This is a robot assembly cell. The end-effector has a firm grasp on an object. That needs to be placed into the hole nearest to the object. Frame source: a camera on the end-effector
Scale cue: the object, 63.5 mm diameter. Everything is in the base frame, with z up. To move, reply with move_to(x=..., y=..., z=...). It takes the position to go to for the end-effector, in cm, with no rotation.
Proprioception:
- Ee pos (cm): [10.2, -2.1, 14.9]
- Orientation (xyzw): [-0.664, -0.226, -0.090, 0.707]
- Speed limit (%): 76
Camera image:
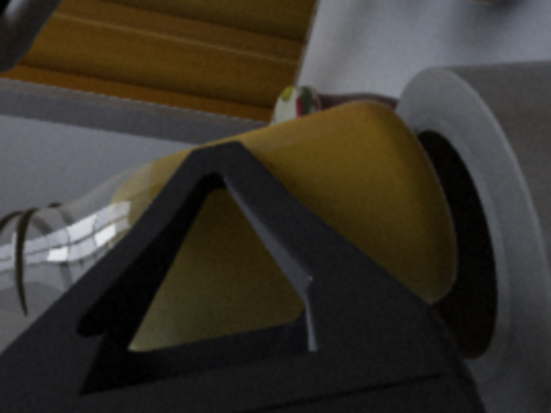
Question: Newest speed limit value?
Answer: 76%
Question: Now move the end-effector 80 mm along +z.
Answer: move_to(x=10.2, y=-2.1, z=22.9)
